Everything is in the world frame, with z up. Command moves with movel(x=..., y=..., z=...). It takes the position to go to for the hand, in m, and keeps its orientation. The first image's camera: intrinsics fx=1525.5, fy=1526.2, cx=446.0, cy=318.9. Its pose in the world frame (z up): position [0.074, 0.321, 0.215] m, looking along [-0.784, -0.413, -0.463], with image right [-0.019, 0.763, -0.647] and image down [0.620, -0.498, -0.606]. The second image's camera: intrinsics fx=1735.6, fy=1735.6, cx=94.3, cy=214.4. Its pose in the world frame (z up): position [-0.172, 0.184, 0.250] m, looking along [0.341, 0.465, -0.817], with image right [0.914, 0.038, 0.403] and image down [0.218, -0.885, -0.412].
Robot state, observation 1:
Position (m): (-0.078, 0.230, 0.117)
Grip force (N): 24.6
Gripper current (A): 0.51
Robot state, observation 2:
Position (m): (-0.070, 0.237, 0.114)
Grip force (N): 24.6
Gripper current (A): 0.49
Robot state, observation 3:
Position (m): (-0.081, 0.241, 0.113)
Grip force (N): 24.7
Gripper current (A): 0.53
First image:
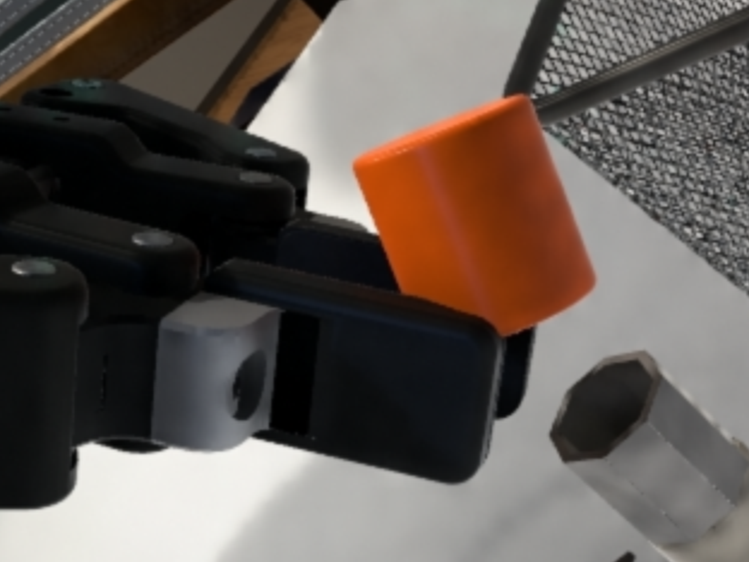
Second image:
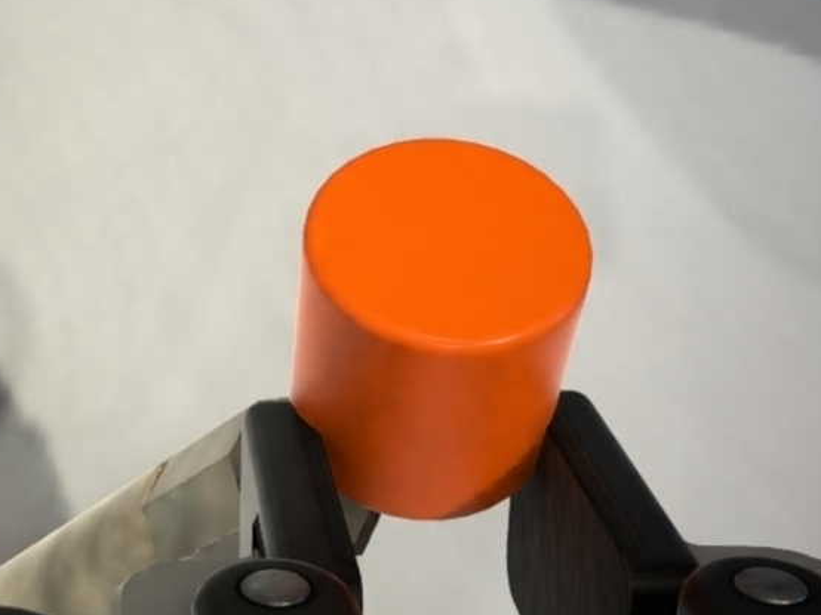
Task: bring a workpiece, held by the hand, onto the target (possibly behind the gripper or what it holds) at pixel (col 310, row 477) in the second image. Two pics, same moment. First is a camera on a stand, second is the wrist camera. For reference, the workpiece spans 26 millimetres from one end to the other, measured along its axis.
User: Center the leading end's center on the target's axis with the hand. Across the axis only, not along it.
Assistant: movel(x=-0.081, y=0.241, z=0.113)
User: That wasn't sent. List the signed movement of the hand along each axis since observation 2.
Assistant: (-0.011, 0.004, -0.001)
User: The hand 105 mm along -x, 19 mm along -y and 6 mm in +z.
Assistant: movel(x=-0.186, y=0.222, z=0.119)
